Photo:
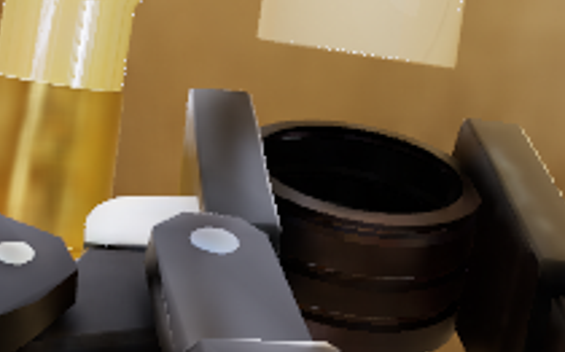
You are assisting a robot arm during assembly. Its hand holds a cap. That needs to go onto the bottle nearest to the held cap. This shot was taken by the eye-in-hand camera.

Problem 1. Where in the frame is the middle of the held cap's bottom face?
(358, 166)

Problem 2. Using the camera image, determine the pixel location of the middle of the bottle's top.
(354, 52)

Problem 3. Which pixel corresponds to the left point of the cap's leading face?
(237, 143)

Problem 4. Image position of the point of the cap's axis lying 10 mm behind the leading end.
(345, 241)

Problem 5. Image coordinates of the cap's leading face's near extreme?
(351, 217)

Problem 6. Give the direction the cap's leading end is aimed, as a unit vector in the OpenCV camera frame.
[0.12, -0.96, -0.26]

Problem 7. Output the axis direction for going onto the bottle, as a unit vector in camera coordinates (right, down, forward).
[0.15, -0.99, 0.07]

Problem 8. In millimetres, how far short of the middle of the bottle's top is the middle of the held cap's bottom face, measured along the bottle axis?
13.6 mm

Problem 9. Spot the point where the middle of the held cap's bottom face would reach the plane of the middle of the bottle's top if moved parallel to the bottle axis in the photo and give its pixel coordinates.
(374, 54)

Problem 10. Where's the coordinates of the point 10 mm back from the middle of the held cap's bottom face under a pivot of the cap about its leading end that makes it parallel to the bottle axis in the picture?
(346, 249)

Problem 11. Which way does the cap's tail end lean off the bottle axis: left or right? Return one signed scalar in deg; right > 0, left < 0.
-1

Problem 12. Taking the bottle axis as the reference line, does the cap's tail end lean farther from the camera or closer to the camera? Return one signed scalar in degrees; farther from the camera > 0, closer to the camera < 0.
19

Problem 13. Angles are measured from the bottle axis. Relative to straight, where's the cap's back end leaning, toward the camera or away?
It's leaning away from the camera.

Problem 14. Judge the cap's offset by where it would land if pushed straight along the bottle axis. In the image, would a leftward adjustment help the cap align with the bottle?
Yes

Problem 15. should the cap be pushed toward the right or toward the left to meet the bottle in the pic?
toward the left
